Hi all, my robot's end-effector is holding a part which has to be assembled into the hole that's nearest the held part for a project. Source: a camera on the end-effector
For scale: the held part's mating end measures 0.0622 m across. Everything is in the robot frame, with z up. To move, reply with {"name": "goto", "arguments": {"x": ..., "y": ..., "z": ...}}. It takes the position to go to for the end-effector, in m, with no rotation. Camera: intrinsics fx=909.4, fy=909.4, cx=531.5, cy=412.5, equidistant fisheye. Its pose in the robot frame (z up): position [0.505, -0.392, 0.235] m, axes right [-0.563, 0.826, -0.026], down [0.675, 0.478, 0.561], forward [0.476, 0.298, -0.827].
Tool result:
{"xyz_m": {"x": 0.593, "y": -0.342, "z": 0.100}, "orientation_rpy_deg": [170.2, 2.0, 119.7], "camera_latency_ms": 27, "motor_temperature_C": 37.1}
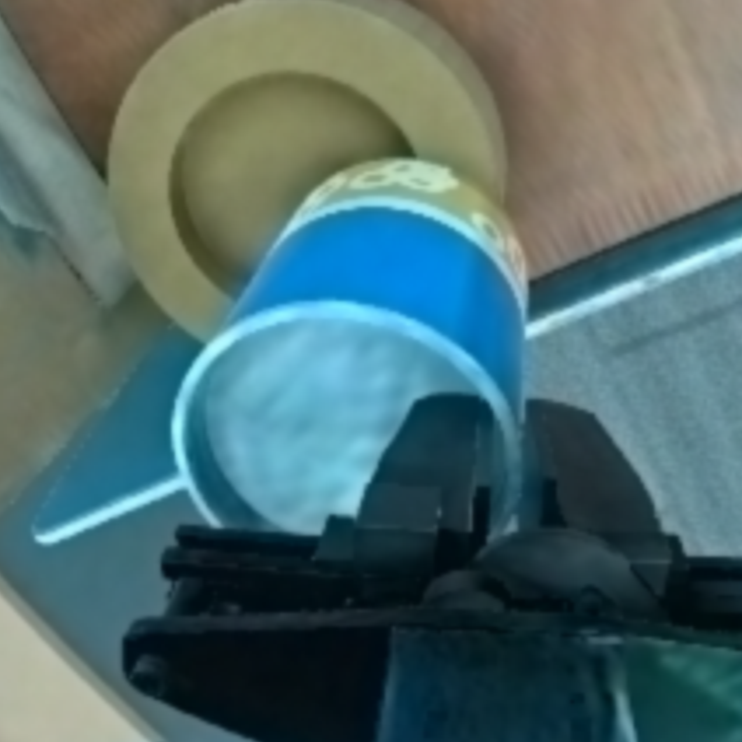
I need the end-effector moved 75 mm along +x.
{"name": "goto", "arguments": {"x": 0.668, "y": -0.342, "z": 0.100}}
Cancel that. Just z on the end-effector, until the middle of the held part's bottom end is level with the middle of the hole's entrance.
{"name": "goto", "arguments": {"x": 0.593, "y": -0.342, "z": 0.097}}
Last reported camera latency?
27 ms
